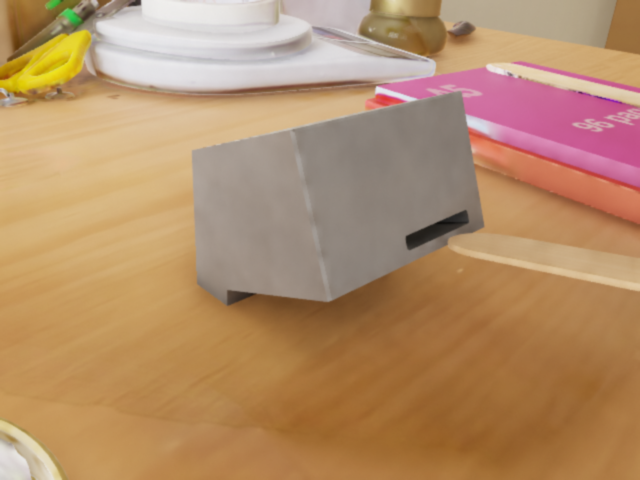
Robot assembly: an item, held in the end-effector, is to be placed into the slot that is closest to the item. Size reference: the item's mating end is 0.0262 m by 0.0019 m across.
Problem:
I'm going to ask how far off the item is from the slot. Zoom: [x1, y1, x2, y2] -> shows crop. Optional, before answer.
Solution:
[330, 10, 640, 320]
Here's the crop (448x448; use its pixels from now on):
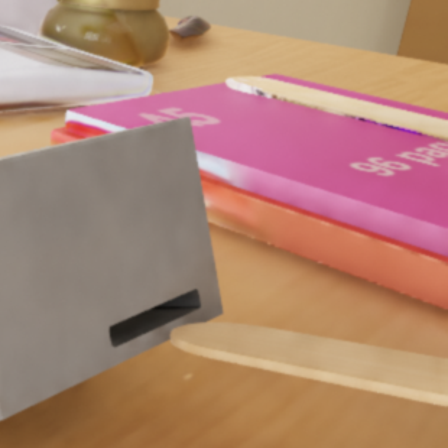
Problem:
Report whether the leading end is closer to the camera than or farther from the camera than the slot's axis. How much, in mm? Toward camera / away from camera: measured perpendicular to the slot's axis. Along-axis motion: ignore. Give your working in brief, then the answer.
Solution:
Leading end at (178, 330), slot at (157, 316)
Gap along the axis ≈ 3.0 mm
Pushed straight in, it lands at (165, 330)
Its miss has a component of 8.6 px farther from the camera
Scale that way ≈ 3.23 px/mm
Offset = 8.6 / 3.23 = 2.7 mm
Final answer: 2.7 mm farther
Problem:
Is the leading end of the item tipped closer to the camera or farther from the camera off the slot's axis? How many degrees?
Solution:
11° closer
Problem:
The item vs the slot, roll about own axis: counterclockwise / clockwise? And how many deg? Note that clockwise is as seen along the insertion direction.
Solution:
9° clockwise
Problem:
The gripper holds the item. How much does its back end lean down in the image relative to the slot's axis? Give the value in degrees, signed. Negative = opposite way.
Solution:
10
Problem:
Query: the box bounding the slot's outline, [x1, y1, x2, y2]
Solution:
[108, 287, 201, 348]
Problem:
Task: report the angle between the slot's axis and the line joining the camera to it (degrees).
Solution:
51
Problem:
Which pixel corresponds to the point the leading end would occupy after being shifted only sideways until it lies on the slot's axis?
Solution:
(169, 316)
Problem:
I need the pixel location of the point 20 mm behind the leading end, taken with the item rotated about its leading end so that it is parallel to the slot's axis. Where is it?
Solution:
(270, 330)
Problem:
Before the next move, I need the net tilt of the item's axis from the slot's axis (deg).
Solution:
15
